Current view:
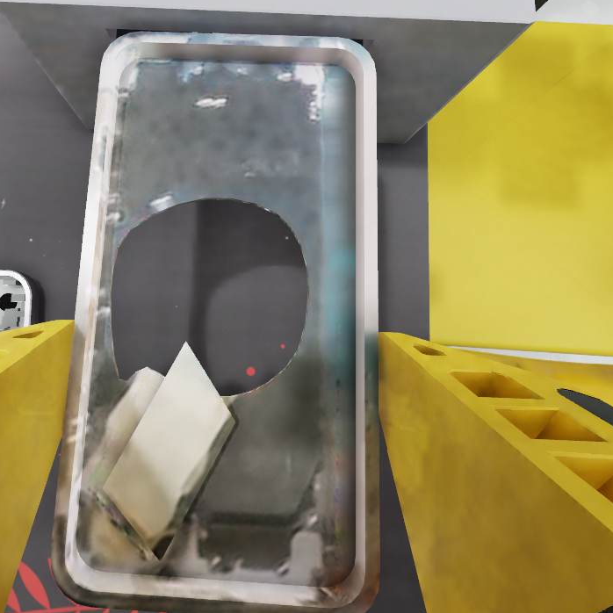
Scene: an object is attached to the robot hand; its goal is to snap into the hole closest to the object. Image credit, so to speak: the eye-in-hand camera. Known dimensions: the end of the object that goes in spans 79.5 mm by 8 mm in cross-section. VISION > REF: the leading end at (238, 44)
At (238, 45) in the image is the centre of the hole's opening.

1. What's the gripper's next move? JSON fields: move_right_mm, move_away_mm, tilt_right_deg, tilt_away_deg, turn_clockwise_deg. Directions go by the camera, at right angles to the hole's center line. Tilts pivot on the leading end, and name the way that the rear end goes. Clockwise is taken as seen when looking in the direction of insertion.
{"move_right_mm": 0.1, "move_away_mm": 2.4, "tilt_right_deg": 0, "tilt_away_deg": 0, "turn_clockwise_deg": 1}

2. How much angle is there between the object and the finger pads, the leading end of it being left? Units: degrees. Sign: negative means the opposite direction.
-1
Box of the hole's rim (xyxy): [105, 28, 374, 60]
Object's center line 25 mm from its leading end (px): (234, 121)
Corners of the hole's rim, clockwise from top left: (105, 28), (374, 39), (363, 60), (114, 49)
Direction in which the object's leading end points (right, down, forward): [0.05, -0.99, 0.13]
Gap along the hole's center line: 1.7 mm
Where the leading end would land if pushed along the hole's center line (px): (238, 39)
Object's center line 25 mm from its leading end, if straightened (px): (234, 121)
